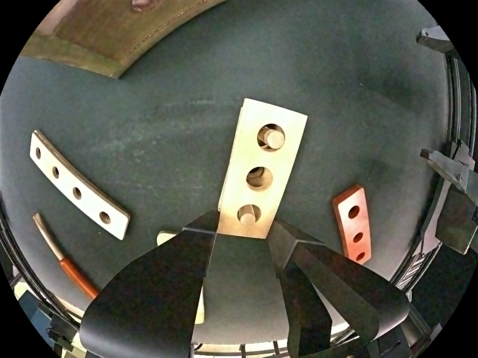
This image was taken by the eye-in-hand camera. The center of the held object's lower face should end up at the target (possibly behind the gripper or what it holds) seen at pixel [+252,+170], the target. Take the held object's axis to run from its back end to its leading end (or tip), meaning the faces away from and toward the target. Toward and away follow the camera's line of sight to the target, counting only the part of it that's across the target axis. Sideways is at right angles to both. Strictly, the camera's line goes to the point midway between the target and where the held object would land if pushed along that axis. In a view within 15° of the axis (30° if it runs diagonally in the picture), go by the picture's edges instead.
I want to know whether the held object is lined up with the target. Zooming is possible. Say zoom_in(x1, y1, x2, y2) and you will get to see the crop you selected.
zoom_in(140, 70, 360, 290)
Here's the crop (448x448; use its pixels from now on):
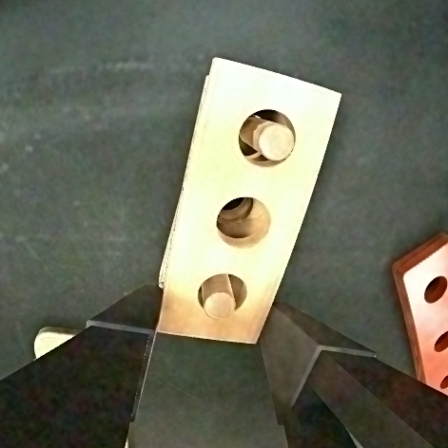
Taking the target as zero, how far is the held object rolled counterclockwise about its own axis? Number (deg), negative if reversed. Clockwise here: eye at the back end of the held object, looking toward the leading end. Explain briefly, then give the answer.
Across its leading end, its midline runs from (179, 206) to (291, 227)
Matched to the target, that would run from (179, 206) to (291, 227)
So it's rolled about 0°
Final answer: 0
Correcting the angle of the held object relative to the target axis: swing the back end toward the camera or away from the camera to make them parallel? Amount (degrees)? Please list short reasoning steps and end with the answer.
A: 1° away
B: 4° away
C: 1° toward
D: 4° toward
Leading end at (237, 217)
10 mm back along its center line: (245, 234)
If it were straight, that would be at (245, 231)
The difference has a component of 2.9 px away from the camera
At about 4.27 px/mm, that's 2.9 / 4.27 = 0.7 mm
Its back end leans asin(0.7 / 10) = 4° that way, so its leading end points toward the camera
Final answer: D
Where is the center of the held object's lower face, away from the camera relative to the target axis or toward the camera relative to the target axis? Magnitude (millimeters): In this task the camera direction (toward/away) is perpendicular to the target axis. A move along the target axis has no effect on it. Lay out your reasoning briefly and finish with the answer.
Leading end at (237, 217), target at (230, 204)
Gap along the axis ≈ 17.0 mm
Pushed straight on, it lands at (228, 198)
Its miss has a component of 6.6 px toward the camera
Scale that way ≈ 3.32 px/mm
Offset = 6.6 / 3.32 = 2.0 mm
Final answer: toward, 2.0 mm
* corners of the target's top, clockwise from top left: (206, 73), (307, 99), (247, 312), (159, 299)
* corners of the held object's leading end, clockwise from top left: (212, 58), (332, 92), (252, 332), (156, 320)
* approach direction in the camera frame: [-0.06, -0.33, 0.94]
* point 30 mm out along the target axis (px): (249, 245)
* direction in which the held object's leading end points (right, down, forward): [-0.07, -0.39, 0.92]
